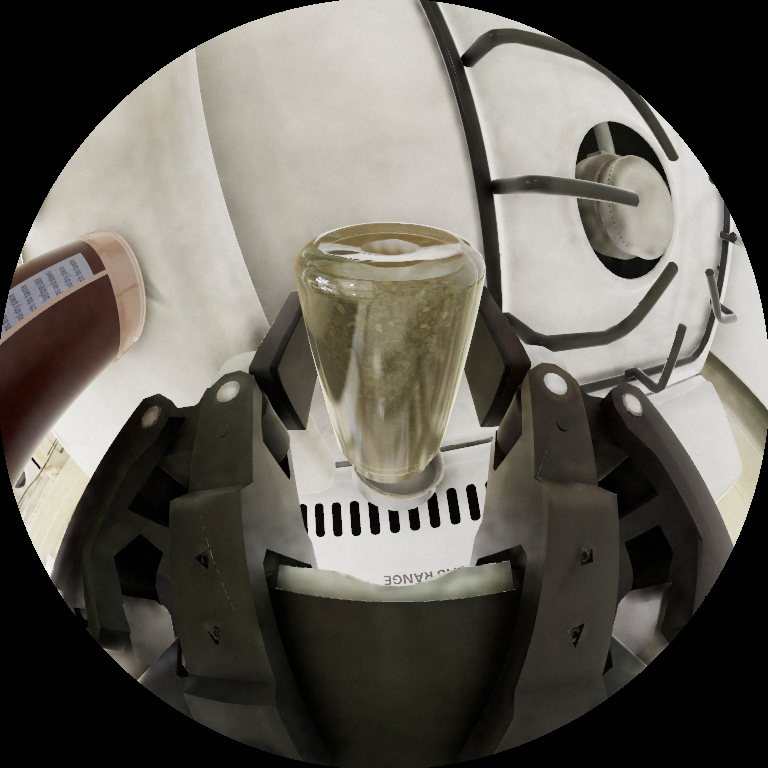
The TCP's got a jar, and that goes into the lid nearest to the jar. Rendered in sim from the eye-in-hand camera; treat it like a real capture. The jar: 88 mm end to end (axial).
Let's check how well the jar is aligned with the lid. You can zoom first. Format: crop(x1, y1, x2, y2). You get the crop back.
crop(150, 130, 610, 590)
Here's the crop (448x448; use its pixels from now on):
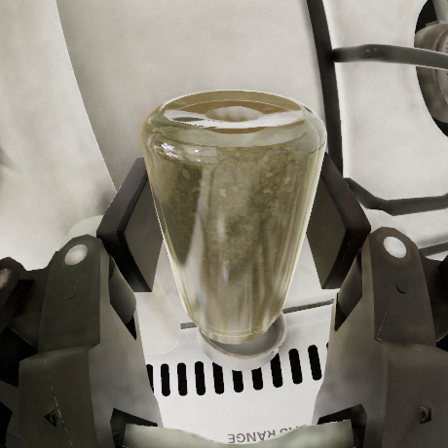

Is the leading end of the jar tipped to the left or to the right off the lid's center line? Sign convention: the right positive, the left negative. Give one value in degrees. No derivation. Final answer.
5

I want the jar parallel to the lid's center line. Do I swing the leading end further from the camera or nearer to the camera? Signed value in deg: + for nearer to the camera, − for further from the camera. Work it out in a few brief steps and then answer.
If it were straight, the jar would be seen about 42° from end-on
It's seen about 30° from end-on
Its rear end leans 42 - 30 = 12° nearer to the camera, so its leading end points further from the camera
=> 12
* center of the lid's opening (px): (243, 320)
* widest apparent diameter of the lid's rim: 82 px
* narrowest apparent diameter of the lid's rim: 63 px
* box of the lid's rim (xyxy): [201, 290, 282, 354]
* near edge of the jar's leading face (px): (224, 344)
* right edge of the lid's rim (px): (283, 328)
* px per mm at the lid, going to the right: 2.0
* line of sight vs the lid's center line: 39°
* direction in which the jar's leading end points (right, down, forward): [0.01, 0.68, 0.73]
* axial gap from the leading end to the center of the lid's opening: 11.0 mm
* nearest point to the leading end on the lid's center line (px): (246, 305)
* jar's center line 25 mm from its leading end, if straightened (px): (241, 263)
